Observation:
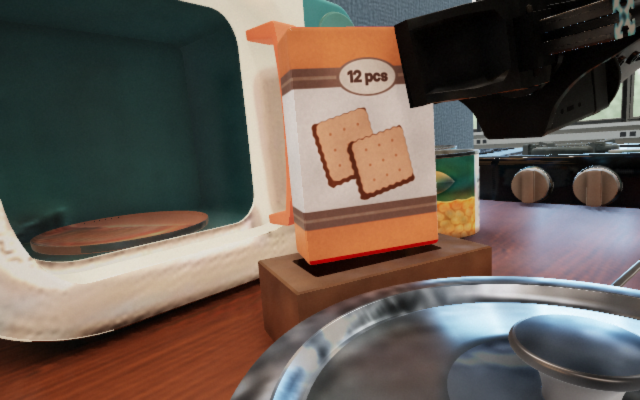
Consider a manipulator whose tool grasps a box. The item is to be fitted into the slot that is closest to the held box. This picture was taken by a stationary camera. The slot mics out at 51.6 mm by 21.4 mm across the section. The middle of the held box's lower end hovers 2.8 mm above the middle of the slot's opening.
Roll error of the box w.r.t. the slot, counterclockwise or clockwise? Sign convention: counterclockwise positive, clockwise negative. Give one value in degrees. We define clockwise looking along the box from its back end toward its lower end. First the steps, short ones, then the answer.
Across its lower end, its midline runs from [302, 259] to [426, 238]
Matched to the slot, that would run from [306, 262] to [420, 236]
So it's rolled about 9° clockwise
Answer: -9

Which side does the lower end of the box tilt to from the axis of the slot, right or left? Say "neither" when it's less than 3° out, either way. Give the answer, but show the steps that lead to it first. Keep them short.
Lower end at [367, 248]
50 mm back along its center line: [357, 105]
If it were straight, that would be at [359, 105]
The difference has a component of 2.0 px left
At about 2.99 px/mm, that's 2.0 / 2.99 = 0.7 mm
Its back end leans asin(0.7 / 50) = 1° that way, so its lower end points right
Answer: neither

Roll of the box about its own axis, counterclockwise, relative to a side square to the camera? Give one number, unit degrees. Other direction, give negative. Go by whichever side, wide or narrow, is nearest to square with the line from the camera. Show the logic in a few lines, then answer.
Across its lower end, its midline runs from [302, 259] to [426, 238]
Square to the camera, that would run from [301, 252] to [435, 244]
So it's rolled about 22° counterclockwise
Answer: 22

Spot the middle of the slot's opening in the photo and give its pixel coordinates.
[368, 254]

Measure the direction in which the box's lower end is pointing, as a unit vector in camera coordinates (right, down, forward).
[0.08, 0.98, 0.16]

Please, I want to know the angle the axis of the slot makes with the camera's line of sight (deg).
73°

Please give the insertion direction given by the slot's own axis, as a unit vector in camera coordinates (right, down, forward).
[0.07, 0.99, 0.15]

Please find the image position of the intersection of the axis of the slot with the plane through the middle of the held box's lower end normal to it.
[367, 246]

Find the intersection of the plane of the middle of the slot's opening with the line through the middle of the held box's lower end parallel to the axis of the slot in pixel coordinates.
[367, 256]

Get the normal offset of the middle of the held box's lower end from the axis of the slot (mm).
2.2 mm
